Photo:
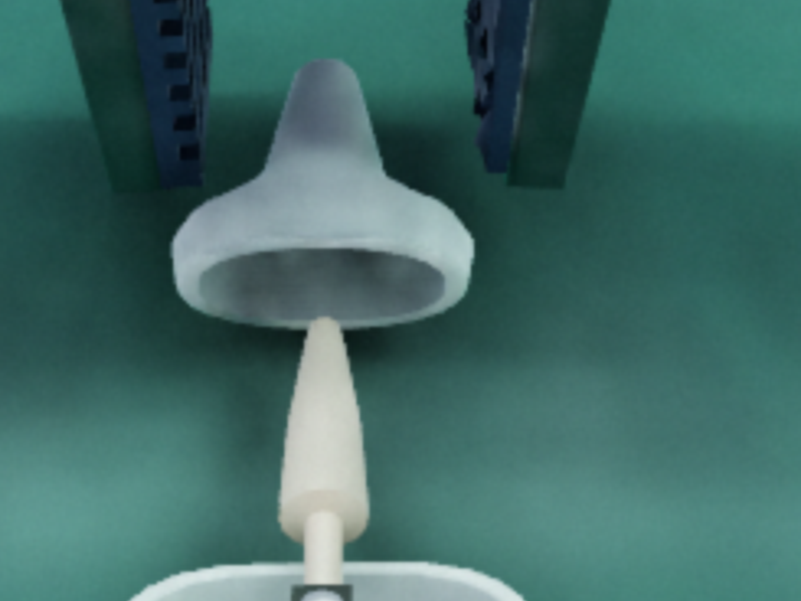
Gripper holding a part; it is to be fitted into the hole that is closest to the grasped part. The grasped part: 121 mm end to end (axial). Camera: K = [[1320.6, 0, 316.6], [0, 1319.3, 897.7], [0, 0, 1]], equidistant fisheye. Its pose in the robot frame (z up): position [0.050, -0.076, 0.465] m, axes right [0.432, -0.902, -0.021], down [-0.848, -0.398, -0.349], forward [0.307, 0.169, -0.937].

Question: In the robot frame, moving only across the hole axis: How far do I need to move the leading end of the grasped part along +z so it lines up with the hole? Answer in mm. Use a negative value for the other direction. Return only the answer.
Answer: 2.3
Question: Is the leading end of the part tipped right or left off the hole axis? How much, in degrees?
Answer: 0 degrees
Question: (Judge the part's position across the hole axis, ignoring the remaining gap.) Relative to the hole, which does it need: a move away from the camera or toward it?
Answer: toward
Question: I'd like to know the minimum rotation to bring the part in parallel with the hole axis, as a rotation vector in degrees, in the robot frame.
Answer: [4, -8, -1]
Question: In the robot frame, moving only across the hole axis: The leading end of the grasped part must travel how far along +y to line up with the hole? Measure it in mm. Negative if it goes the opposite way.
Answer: 0.2
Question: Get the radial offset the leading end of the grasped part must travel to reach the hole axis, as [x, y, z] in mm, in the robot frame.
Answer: [-0.1, 0.2, 2.3]
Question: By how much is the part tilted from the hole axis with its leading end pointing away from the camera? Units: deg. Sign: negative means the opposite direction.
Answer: 8
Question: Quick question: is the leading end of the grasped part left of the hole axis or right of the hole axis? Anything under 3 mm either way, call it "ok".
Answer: ok
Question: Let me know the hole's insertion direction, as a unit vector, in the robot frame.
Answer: [0.91, 0.42, 0.00]
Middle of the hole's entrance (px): (321, 284)
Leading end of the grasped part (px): (324, 329)
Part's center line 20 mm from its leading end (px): (323, 479)
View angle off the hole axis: 43 degrees
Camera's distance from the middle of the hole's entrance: 12.1 cm
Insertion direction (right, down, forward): [0.01, -0.94, 0.35]
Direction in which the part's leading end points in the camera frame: [0.01, -0.88, 0.48]
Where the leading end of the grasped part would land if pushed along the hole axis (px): (324, 302)
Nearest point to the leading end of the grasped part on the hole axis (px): (321, 311)
